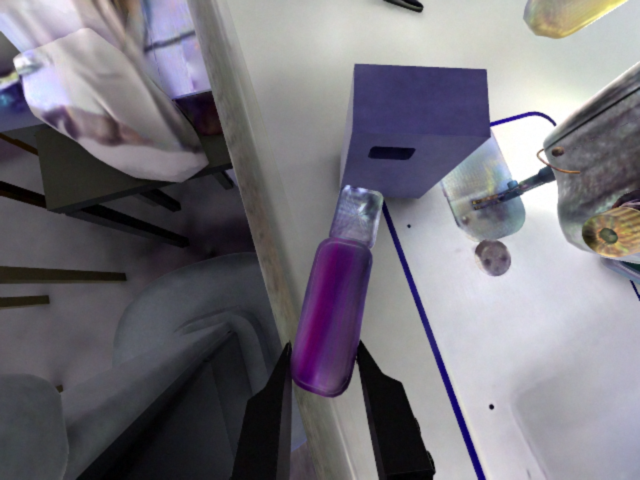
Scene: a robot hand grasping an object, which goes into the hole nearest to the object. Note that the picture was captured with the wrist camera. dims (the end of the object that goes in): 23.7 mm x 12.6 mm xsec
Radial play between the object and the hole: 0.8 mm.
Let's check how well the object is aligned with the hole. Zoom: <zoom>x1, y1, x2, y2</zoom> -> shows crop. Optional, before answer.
<zoom>190, 30, 510, 350</zoom>
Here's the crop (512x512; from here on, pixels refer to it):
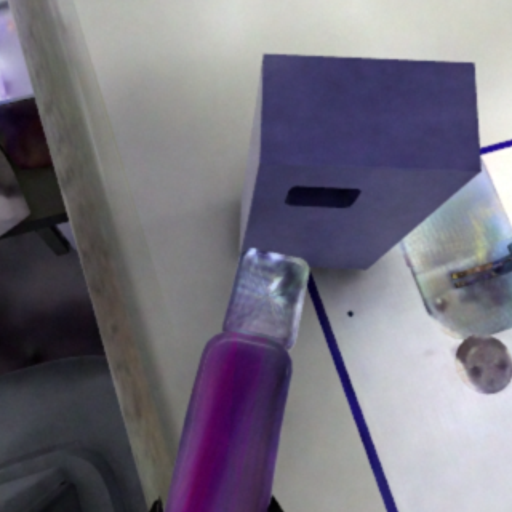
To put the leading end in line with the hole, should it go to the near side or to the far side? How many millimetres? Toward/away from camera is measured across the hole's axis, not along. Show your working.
Leading end at (274, 258), hole at (321, 197)
Gap along the axis ≈ 26.0 mm
Pushed straight in, it lands at (276, 187)
Its miss has a component of 12.1 px to the near side
Scale that way ≈ 1.42 px/mm
Offset = 12.1 / 1.42 = 8.5 mm
Final answer: Far side, 8.5 mm
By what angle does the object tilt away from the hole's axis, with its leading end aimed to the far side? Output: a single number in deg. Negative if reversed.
8
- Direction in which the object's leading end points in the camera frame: [0.23, -0.94, 0.26]
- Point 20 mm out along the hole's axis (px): (321, 249)
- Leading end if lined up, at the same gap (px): (321, 266)
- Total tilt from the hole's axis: 12°
